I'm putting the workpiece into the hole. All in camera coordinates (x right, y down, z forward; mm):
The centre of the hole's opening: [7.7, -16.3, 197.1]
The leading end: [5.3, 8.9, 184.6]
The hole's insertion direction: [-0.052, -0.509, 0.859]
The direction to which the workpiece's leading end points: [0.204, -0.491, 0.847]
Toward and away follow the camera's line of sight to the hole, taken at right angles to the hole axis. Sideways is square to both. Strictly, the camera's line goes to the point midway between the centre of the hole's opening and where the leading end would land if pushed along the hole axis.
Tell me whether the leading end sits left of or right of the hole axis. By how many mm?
Left, 6.1 mm
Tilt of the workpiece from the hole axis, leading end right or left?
Right
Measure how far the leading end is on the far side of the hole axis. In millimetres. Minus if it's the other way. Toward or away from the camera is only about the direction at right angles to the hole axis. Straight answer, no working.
14.6
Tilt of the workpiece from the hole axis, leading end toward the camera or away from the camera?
Away
